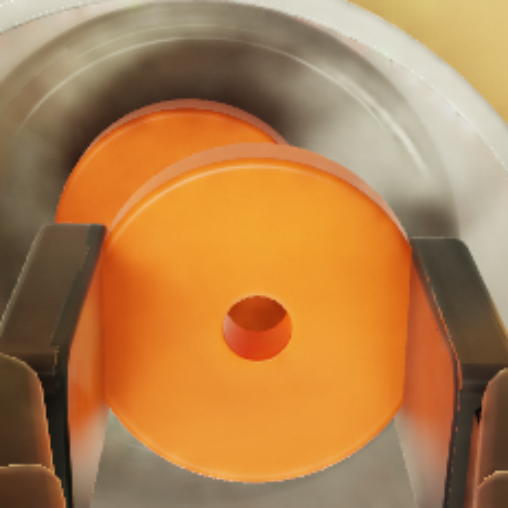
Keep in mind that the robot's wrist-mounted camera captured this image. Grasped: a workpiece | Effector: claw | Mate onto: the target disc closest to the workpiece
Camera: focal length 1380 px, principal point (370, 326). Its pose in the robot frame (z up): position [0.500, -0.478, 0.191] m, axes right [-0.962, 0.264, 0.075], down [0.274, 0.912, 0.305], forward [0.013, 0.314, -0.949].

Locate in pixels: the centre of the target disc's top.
(189, 244)
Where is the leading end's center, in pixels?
(257, 300)
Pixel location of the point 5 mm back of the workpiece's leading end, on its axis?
(257, 314)
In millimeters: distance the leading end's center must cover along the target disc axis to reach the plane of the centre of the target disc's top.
Hard to tell when looking along the axis: probably 17 to 37 mm. A look from the side would settle it.
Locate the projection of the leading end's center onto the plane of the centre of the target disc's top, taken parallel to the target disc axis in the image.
(257, 230)
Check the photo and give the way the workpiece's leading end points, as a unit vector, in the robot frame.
[0.00, -0.01, -1.00]
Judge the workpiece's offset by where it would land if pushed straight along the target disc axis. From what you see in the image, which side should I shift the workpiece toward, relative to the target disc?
The left
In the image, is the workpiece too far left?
No
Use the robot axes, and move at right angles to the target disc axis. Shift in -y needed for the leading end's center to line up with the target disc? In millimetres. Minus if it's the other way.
0.8
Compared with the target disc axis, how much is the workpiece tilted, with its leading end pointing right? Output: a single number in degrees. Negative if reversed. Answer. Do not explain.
-0.4
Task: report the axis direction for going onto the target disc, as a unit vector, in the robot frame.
[0.00, 0.00, -1.00]
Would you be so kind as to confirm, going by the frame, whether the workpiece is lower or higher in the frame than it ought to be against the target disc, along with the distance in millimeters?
Higher, 1.7 mm
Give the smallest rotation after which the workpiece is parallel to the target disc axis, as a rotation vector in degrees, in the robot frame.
[1, 0, 0]
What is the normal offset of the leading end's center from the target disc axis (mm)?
9.5 mm
